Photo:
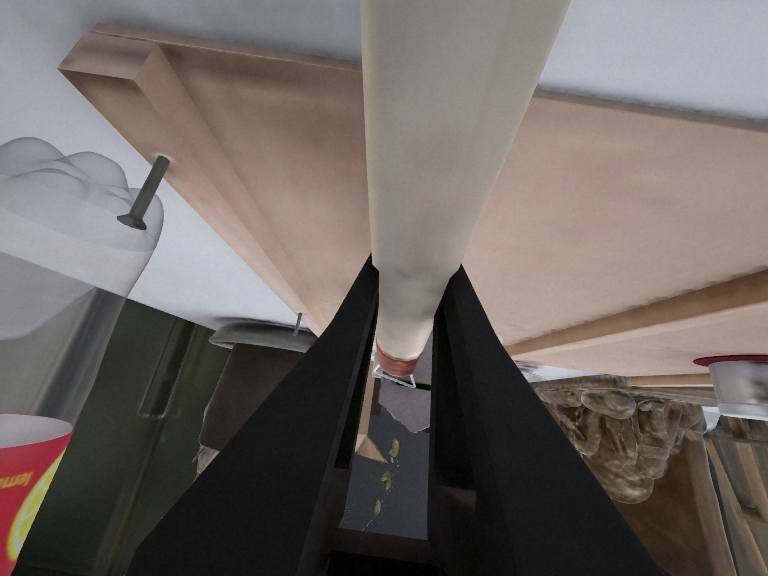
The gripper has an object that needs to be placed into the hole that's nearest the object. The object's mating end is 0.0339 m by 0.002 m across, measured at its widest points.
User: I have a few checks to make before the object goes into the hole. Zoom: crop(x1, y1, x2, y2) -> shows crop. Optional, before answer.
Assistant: crop(300, 280, 470, 450)
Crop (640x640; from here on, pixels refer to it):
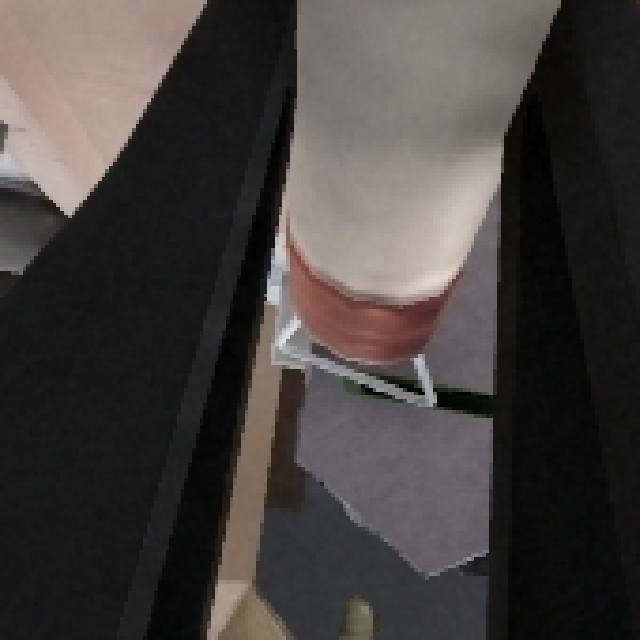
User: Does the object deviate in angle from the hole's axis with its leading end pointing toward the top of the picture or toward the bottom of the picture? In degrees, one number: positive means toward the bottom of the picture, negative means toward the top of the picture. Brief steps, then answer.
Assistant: Leading end at (353, 376)
50 mm back along its center line: (365, 311)
If it were straight, that would be at (375, 367)
The difference has a component of 55.9 px toward the top of the picture
At about 6.49 px/mm, that's 55.9 / 6.49 = 8.6 mm
Its tail end leans asin(8.6 / 50) = 10° that way, so its leading end points toward the bottom of the picture
Final answer: 10
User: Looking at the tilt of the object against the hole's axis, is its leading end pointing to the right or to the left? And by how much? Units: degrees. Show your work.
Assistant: Leading end at (353, 376)
50 mm back along its center line: (365, 311)
If it were straight, that would be at (375, 367)
The difference has a component of 9.3 px to the left
At about 6.23 px/mm, that's 9.3 / 6.23 = 1.5 mm
Its tail end leans asin(1.5 / 50) = 2° that way, so its leading end points to the right
Final answer: right, 2°
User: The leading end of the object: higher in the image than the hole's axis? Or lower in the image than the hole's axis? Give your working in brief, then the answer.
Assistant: Leading end at (353, 376), hole at (448, 398)
Gap along the axis ≈ 2.2 mm
Pushed straight in, it lands at (352, 376)
Its miss has a component of 22.0 px toward the top of the picture
Scale that way ≈ 5.16 px/mm
Offset = 22.0 / 5.16 = 4.3 mm
Final answer: higher
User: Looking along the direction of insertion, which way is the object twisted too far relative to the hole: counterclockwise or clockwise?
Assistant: clockwise
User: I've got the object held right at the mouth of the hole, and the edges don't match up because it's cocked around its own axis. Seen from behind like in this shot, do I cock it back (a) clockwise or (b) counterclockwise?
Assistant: b
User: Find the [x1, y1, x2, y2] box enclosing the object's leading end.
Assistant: [284, 345, 423, 407]
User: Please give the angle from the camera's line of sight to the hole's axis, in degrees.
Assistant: 9°
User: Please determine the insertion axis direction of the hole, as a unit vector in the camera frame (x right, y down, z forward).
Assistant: [-0.04, 0.34, 0.94]
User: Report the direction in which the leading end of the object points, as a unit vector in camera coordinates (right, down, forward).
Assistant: [-0.01, 0.49, 0.87]
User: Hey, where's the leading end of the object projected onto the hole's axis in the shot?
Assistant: (450, 398)
